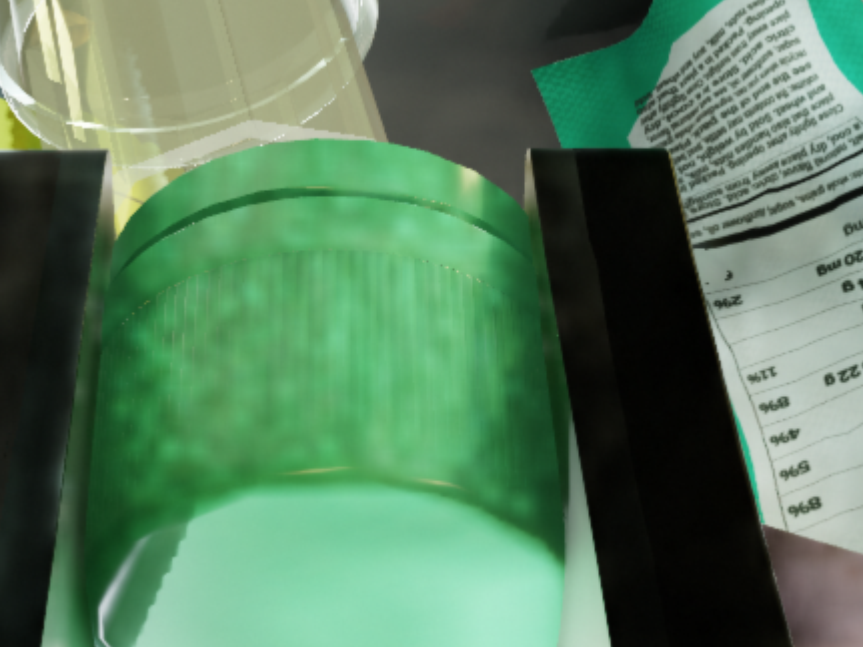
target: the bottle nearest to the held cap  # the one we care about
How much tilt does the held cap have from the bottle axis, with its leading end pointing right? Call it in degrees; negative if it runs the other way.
12
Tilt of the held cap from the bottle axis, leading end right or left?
right
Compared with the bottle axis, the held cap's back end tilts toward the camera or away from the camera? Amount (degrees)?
toward, 6 degrees
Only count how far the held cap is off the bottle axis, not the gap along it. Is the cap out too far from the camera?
No
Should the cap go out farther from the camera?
Yes
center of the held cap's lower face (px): [329, 288]
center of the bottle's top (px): [239, 235]
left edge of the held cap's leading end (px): [110, 311]
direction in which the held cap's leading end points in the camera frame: [-0.02, -0.65, 0.76]
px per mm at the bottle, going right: 17.6
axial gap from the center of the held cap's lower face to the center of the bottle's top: 5.9 mm
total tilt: 14 degrees
